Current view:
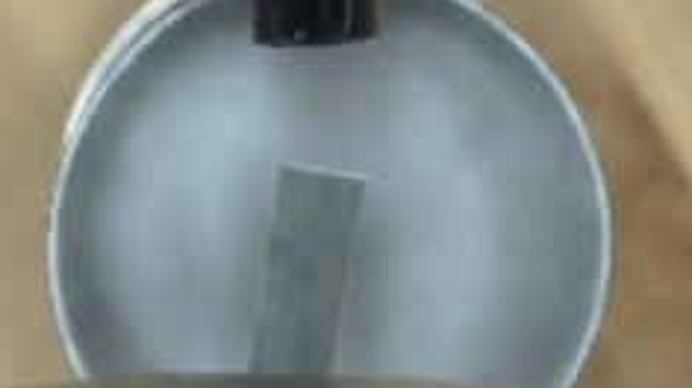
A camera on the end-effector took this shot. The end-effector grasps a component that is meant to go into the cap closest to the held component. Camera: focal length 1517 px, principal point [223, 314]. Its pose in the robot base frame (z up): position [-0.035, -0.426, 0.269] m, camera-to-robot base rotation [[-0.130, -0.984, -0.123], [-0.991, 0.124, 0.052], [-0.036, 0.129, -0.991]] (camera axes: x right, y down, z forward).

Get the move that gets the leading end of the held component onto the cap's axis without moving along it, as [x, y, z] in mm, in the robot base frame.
[0.0, 0.0, 0.0]

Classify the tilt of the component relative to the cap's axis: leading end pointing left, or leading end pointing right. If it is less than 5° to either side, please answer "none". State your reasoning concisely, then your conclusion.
Leading end at [323, 171]
10 mm back along its center line: [307, 267]
If it were straight, that would be at [327, 268]
The difference has a component of 20.1 px left
At about 9.77 px/mm, that's 20.1 / 9.77 = 2.1 mm
Its rear end leans asin(2.1 / 10) = 12° that way, so its leading end points right
Final answer: Right

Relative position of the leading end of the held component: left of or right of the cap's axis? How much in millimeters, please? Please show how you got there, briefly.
Leading end at [323, 171], cap at [316, 43]
Gap along the axis ≈ 12.9 mm
Pushed straight in, it lands at [316, 43]
Its miss has a component of 0.2 px left
Scale that way ≈ 9.98 px/mm
Offset = 0.2 / 9.98 = 0.0 mm
Final answer: 0.0 mm

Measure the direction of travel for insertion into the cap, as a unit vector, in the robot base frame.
[1.00, -0.07, 0.01]

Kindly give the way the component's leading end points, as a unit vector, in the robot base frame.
[0.96, -0.27, 0.02]
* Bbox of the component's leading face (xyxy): [279, 164, 366, 178]
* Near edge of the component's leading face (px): [323, 173]
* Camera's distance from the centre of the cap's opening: 15.5 cm
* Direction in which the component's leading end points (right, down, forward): [0.15, -0.98, -0.16]
